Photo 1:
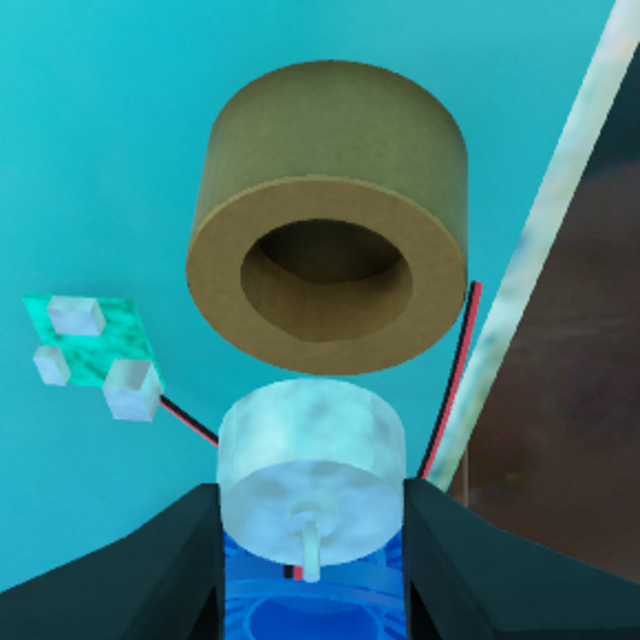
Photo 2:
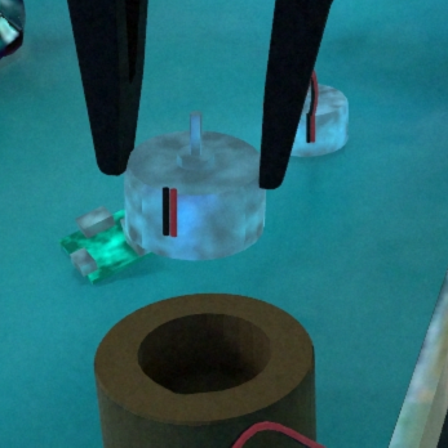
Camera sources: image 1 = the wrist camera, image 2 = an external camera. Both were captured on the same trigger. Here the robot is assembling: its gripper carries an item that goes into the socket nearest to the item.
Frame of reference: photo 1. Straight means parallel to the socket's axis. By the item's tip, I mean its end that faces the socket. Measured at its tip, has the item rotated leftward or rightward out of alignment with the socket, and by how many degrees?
Leftward, 4.3°

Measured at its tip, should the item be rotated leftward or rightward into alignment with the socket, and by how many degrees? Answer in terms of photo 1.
Rightward, 4.3°

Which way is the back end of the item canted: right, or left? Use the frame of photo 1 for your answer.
It's canted right.
